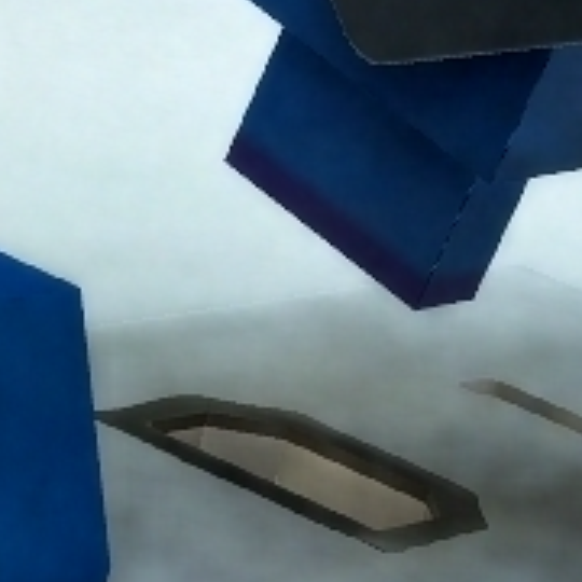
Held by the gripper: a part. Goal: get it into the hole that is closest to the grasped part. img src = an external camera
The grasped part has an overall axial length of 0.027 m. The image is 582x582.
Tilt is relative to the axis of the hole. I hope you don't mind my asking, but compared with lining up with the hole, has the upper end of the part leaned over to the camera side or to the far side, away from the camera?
Camera side
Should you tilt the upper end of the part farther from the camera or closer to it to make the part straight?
farther
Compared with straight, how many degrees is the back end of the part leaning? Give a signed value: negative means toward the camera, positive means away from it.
-9°
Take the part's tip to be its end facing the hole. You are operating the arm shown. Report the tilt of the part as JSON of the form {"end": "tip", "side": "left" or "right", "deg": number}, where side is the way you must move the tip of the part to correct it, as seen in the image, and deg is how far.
{"end": "tip", "side": "right", "deg": 11}
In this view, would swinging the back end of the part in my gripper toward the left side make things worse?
No
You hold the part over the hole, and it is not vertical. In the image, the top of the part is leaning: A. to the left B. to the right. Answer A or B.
B
